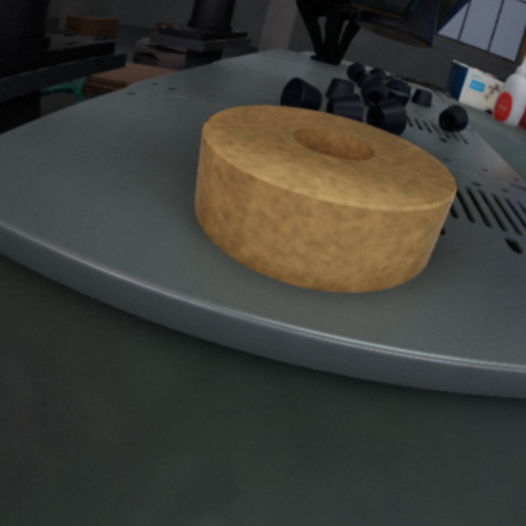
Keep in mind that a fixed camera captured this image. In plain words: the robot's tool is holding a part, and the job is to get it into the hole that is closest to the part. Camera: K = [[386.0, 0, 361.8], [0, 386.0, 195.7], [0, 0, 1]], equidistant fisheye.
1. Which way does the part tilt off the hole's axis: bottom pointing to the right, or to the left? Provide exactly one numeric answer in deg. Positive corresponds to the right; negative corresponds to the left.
-3
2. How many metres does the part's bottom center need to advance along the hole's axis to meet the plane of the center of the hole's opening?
0.0276 m
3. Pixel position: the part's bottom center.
(393, 35)
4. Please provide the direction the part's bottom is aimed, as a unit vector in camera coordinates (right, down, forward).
[-0.31, 0.91, 0.28]
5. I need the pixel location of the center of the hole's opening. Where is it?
(334, 143)
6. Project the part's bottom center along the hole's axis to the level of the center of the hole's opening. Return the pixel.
(360, 146)
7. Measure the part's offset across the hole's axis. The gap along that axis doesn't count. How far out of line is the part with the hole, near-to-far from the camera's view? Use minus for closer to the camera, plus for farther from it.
+2.9 mm
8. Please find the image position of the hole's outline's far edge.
(338, 133)
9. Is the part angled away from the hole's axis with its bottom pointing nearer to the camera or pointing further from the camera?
Nearer
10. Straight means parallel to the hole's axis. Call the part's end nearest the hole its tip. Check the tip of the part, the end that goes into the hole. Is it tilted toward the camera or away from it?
Toward the camera
